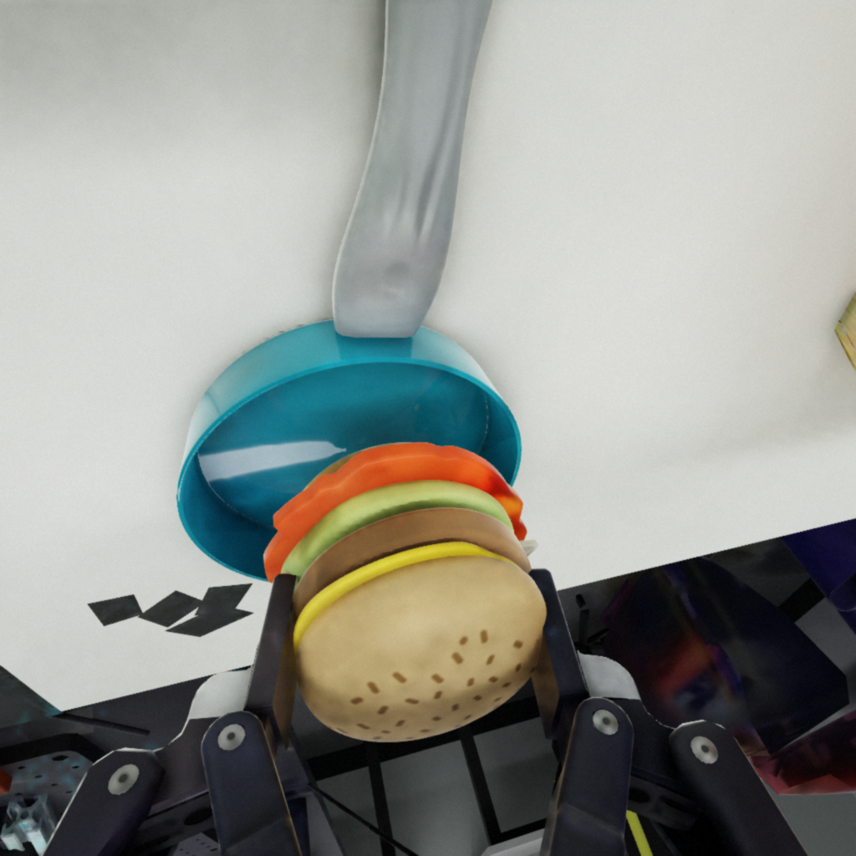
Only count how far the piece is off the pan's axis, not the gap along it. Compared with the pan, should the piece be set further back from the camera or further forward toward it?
Further back

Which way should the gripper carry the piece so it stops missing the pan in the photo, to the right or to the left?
It should carry it to the left.

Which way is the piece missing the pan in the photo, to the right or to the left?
It's missing it to the right.

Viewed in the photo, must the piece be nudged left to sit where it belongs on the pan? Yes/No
Yes

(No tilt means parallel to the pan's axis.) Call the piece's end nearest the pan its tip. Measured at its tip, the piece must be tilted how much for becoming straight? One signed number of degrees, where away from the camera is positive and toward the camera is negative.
-5°

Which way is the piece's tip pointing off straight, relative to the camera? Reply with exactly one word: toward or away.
away

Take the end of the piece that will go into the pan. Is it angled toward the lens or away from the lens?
Away from the lens
